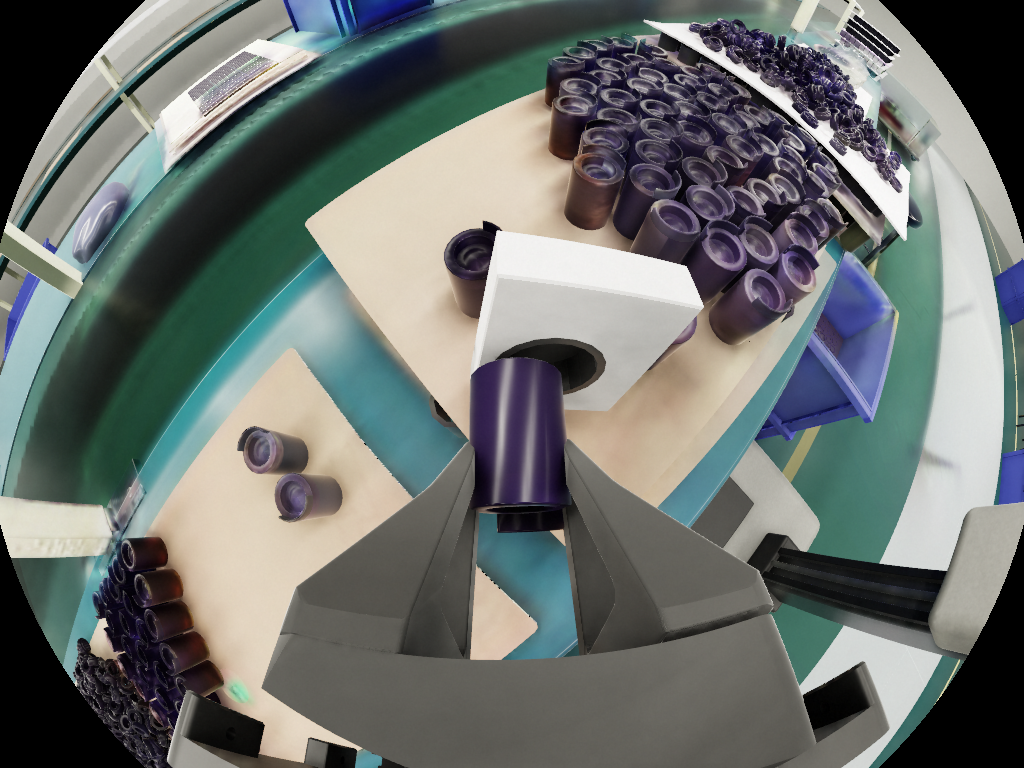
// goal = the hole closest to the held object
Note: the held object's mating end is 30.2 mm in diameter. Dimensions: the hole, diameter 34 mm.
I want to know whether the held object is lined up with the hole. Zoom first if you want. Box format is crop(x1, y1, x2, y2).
crop(310, 220, 640, 550)
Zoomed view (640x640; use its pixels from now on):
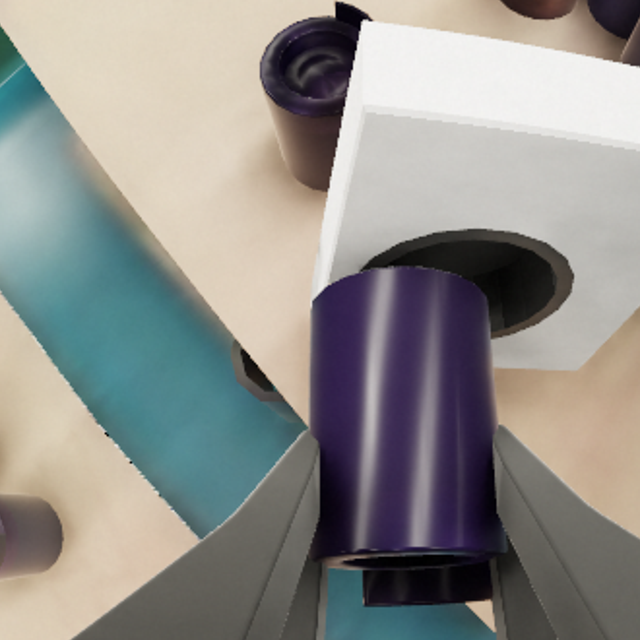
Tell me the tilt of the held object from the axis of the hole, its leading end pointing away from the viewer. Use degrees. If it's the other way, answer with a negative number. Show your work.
If it were straight, the held object would be seen about 61° from end-on
It's seen about 64° from end-on
Its tail end leans 64 - 61 = 3° away from the viewer, so its leading end points toward the viewer
So: -3
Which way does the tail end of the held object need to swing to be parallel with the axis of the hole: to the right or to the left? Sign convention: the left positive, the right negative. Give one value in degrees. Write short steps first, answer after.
Leading end at (399, 307)
30 mm back along its center line: (405, 479)
If it were straight, that would be at (406, 476)
The difference has a component of 1.6 px to the left
At about 6.41 px/mm, that's 1.6 / 6.41 = 0.2 mm
Its tail end leans asin(0.2 / 30) = 0° that way
So: 0
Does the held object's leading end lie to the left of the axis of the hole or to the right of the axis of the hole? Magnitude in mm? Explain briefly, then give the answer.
Leading end at (399, 307), hole at (462, 294)
Gap along the axis ≈ 3.8 mm
Pushed straight in, it lands at (398, 288)
Its miss has a component of 63.6 px to the left
Scale that way ≈ 5.66 px/mm
Offset = 63.6 / 5.66 = 11.2 mm
So: left, 11.2 mm
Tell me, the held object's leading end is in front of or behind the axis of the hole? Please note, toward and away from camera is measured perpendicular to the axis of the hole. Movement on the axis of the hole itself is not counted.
in front
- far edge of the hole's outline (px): (462, 337)
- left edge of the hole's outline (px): (366, 300)
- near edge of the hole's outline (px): (462, 239)
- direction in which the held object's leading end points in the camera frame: [-0.03, -0.91, 0.42]
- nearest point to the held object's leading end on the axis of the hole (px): (464, 313)
